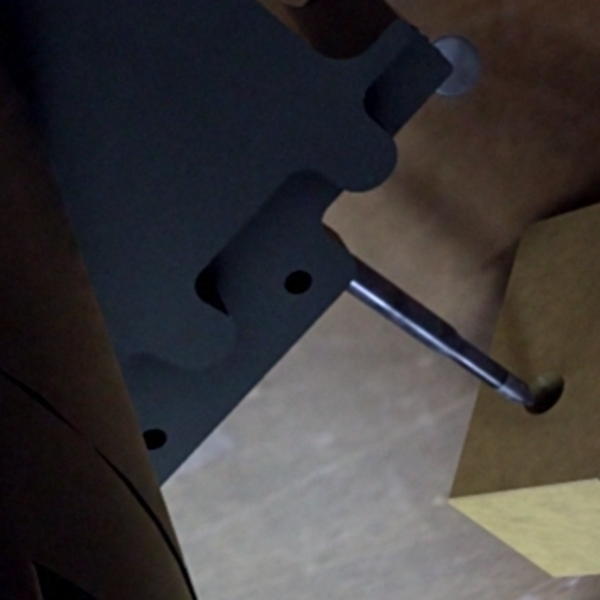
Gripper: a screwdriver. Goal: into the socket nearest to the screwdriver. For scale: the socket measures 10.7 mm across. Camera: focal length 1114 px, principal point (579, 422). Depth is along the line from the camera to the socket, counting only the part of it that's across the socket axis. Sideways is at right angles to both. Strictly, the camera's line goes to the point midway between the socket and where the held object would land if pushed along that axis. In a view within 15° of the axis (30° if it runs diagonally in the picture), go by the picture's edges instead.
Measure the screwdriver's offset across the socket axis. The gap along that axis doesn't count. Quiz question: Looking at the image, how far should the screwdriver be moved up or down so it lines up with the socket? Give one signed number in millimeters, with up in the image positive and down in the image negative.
+3.0 mm
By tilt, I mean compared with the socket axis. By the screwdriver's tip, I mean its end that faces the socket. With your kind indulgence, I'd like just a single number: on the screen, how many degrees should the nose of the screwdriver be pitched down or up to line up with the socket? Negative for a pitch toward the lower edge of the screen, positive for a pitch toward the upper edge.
-4°
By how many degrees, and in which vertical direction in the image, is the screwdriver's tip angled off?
4° up
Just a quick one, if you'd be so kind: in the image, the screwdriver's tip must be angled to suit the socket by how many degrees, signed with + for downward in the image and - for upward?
+4°
